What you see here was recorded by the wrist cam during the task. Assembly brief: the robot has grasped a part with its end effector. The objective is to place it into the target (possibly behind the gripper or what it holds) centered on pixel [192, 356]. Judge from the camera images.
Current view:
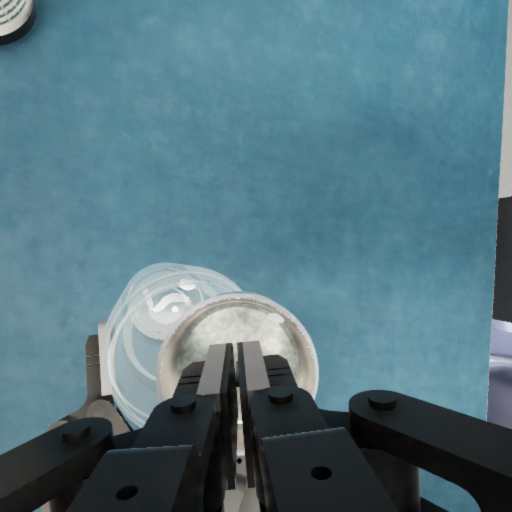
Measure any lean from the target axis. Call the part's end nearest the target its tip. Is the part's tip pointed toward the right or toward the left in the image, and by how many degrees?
Toward the right, 14.1°
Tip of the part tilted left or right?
Right
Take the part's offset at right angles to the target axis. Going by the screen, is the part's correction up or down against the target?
The correction is down on the screen.
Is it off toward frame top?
Yes
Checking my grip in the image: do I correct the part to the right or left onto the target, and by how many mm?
Left, 15.7 mm
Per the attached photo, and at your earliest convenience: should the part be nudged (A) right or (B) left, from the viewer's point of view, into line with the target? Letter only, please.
B
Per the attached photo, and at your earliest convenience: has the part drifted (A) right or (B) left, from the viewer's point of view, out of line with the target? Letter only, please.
A
